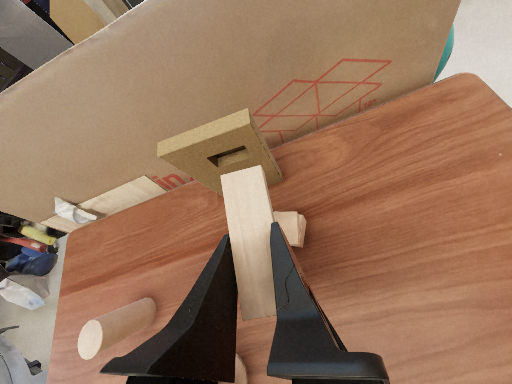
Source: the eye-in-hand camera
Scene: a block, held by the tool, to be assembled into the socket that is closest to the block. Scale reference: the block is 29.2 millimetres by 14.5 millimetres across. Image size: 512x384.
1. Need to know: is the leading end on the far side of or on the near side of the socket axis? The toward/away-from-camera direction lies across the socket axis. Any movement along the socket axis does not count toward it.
near side
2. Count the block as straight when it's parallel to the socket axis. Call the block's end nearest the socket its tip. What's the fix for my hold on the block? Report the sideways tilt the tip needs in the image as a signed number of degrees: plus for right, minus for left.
3°
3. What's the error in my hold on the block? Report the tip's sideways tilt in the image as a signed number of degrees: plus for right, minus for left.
-3°
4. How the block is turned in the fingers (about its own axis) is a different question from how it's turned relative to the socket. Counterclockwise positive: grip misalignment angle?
-12°
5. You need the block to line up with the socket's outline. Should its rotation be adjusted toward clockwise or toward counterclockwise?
It should be adjusted toward counterclockwise.
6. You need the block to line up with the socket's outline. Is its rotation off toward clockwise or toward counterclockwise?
It's off toward clockwise.
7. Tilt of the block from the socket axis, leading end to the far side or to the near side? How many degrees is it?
near side, 5°
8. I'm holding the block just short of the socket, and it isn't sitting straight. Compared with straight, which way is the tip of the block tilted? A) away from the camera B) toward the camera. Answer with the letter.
B
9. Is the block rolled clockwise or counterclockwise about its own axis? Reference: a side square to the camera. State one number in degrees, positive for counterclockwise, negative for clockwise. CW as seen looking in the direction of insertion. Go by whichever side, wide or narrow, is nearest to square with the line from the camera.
11
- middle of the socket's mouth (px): (230, 157)
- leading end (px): (242, 173)
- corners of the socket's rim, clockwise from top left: (206, 157), (244, 145), (252, 156), (218, 167)
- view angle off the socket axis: 57°
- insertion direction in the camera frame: [-0.14, -0.92, 0.37]
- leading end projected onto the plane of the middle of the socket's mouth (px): (238, 140)
